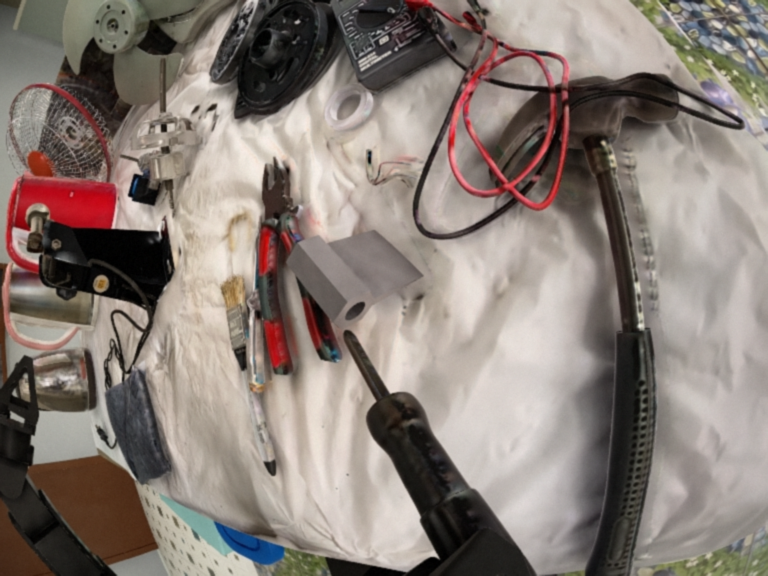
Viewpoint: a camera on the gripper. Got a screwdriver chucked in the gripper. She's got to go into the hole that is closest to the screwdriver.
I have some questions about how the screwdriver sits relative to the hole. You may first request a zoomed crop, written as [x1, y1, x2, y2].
[280, 270, 390, 380]
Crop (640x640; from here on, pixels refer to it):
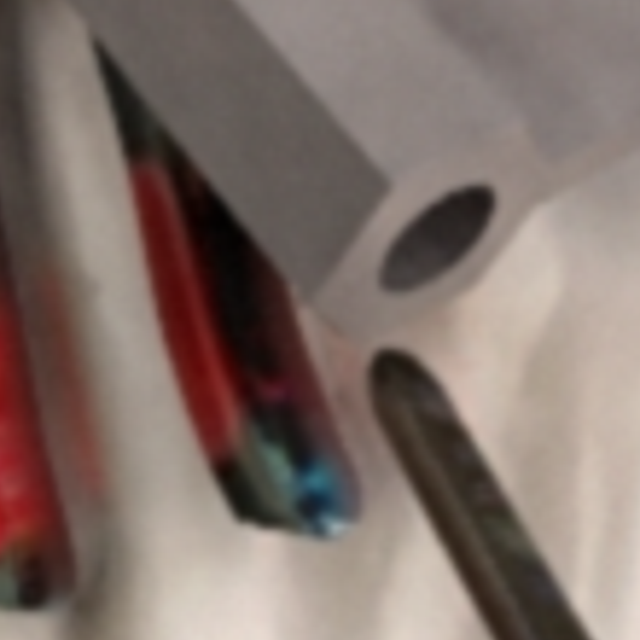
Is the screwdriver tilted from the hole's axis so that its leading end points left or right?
Right
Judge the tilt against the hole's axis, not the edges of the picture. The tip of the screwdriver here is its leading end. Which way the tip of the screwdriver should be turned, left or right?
It should be turned to the left.
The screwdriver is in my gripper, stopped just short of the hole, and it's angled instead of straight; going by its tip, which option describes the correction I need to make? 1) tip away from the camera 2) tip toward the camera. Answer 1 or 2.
2
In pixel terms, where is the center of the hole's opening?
[437, 240]
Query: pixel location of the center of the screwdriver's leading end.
[382, 353]
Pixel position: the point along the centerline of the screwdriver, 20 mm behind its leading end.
[467, 512]
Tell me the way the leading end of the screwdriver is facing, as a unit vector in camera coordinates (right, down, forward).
[-0.40, -0.49, 0.78]
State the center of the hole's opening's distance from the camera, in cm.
16.1 cm
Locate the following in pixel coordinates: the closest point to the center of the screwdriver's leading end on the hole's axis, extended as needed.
[475, 282]
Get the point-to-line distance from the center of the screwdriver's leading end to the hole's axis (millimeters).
9.6
